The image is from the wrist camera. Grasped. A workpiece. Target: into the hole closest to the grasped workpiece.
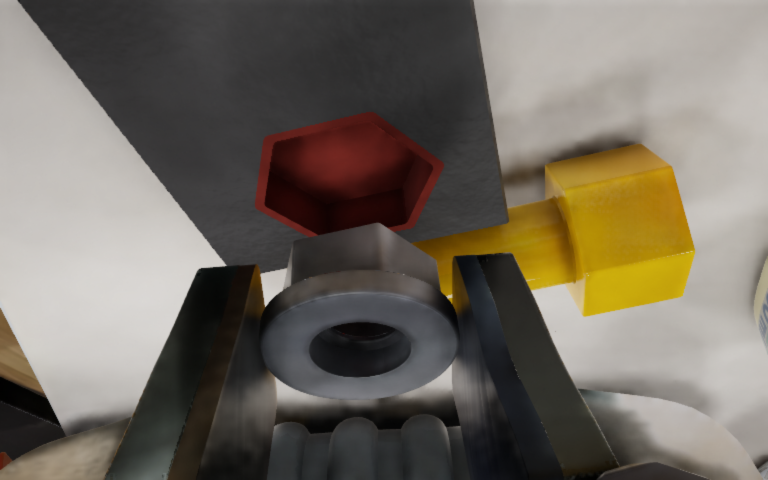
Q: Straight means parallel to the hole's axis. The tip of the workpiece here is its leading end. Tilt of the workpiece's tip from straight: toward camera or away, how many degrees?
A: Away, 5°

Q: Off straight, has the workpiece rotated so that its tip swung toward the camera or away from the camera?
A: Away from the camera

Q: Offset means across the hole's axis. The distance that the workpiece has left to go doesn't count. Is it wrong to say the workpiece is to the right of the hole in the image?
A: No

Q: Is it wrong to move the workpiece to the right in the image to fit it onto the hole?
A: Yes

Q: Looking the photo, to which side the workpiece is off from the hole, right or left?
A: Right

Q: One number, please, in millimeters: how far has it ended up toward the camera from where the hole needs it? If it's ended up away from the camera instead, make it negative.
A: -2.8 mm

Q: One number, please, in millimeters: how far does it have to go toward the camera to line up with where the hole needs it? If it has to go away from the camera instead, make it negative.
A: +2.8 mm

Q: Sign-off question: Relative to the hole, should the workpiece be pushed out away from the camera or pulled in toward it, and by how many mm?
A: In toward the camera, 2.8 mm
